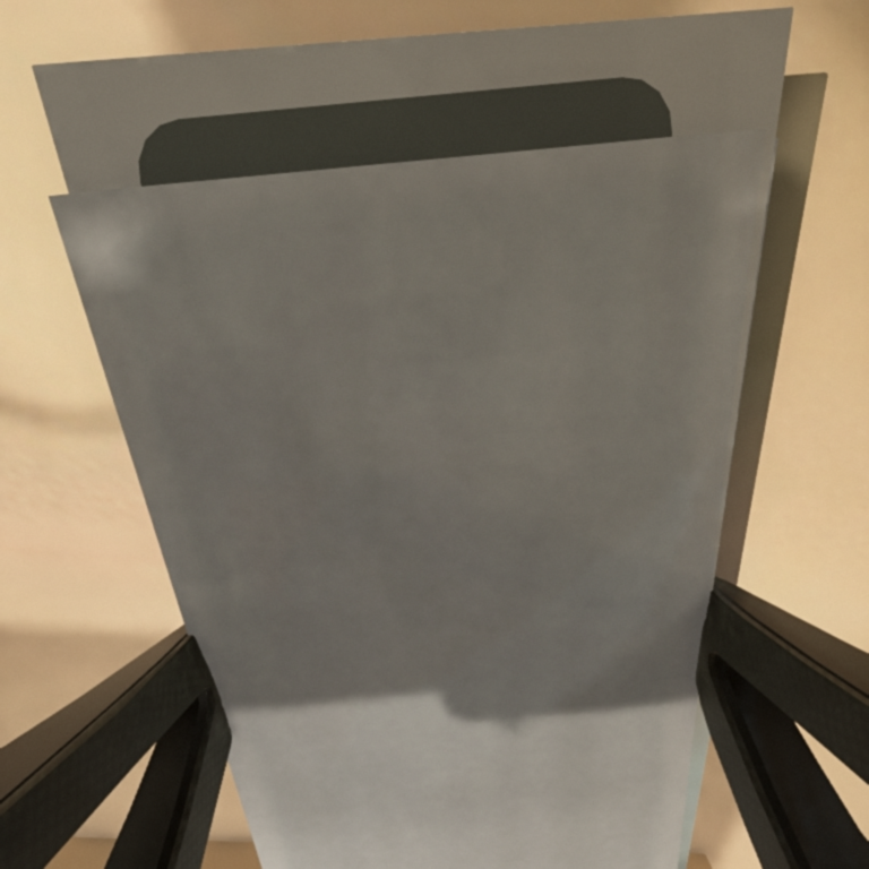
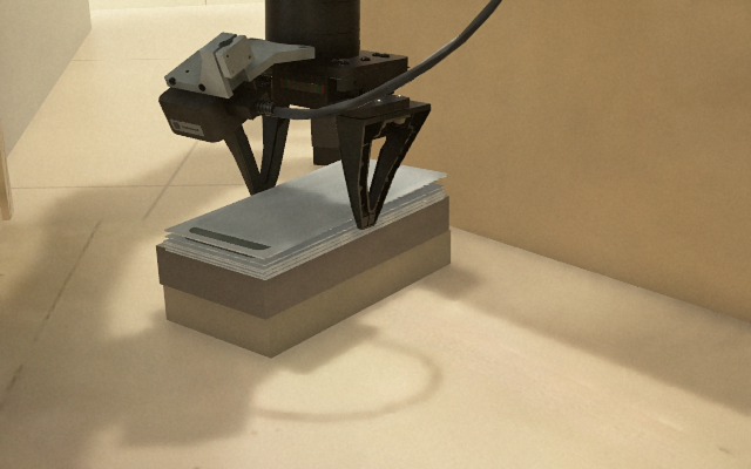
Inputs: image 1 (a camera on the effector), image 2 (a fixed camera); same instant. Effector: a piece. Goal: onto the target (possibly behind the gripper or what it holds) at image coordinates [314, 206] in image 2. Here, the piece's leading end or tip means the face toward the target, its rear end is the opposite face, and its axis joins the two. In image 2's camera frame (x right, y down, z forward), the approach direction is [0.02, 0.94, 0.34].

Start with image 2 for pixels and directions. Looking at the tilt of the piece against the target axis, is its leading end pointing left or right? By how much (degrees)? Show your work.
Leading end at [313, 202]
10 mm back along its center line: [313, 187]
If it were straight, that would be at [313, 187]
The difference has a component of 0.3 px left
At about 1.58 px/mm, that's 0.3 / 1.58 = 0.2 mm
Its rear end leans asin(0.2 / 10) = 1° that way, so its leading end points right
=> right, 1°
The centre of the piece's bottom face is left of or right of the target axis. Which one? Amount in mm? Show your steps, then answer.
Leading end at [313, 202], target at [314, 206]
Gap along the axis ≈ 5.1 mm
Pushed straight on, it lands at [314, 209]
Its miss has a component of 0.2 px left
Scale that way ≈ 1.56 px/mm
Offset = 0.2 / 1.56 = 0.1 mm
=> left, 0.1 mm
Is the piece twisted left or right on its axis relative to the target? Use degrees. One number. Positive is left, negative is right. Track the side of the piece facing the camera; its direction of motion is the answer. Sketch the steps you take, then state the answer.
Across its leading end, its midline runs from [266, 191] to [364, 213]
Matched to the target, that would run from [266, 191] to [365, 213]
So it's rolled about 0°
=> 0
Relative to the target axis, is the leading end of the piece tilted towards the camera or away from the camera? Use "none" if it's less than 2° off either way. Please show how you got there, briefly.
If it were straight, the piece would be seen about 72° from end-on
It's seen about 71° from end-on
Its rear end leans 72 - 71 = 1° towards the camera, so its leading end points away from the camera
=> none
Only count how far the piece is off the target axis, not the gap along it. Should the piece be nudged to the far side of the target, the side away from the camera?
Yes
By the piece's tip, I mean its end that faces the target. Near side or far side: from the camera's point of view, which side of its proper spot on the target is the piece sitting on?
Near side
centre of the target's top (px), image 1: [477, 655]
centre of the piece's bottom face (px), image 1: [458, 661]
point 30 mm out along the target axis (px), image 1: [501, 829]
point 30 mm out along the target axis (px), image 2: [312, 162]
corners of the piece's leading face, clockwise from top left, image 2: [164, 231], [351, 157], [446, 176], [264, 259]
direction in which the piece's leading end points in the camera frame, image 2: [0.04, 0.93, 0.36]
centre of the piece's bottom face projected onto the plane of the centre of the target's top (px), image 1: [456, 639]
